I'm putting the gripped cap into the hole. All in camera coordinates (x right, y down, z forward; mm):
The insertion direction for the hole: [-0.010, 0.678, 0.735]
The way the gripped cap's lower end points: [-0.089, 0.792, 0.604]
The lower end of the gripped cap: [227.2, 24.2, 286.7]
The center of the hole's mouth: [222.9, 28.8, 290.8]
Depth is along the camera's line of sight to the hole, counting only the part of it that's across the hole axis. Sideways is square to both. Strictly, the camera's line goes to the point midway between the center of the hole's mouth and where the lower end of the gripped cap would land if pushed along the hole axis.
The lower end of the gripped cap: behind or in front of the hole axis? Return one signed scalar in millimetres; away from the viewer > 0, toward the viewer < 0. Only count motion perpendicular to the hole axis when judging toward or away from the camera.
4
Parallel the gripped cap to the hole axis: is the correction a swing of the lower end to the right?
no
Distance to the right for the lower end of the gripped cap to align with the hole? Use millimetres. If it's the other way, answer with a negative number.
-2
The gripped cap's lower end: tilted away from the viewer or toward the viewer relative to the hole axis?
toward
